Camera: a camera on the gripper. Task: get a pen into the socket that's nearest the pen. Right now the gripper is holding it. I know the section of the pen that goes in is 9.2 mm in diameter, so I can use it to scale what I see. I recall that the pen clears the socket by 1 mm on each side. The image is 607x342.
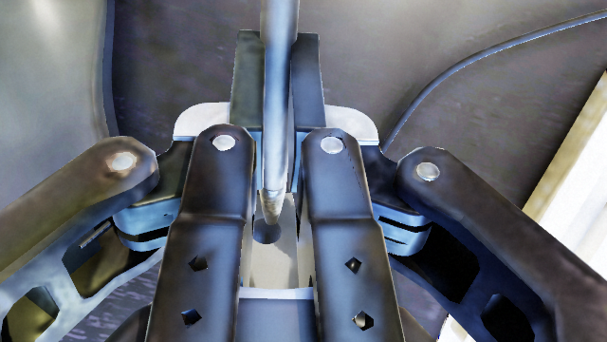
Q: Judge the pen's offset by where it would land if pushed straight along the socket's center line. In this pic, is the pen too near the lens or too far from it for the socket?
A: Too far
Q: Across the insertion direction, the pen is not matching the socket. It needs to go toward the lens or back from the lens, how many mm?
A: Toward the lens, 4 mm.
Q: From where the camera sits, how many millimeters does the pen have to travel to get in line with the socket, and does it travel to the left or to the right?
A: 1 mm, to the left
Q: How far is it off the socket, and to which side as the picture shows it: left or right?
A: 1 mm to the right
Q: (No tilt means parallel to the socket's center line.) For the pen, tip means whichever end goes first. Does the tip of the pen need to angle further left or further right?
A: Further left
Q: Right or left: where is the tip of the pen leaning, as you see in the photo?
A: right
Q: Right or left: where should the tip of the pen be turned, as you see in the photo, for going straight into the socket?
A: left
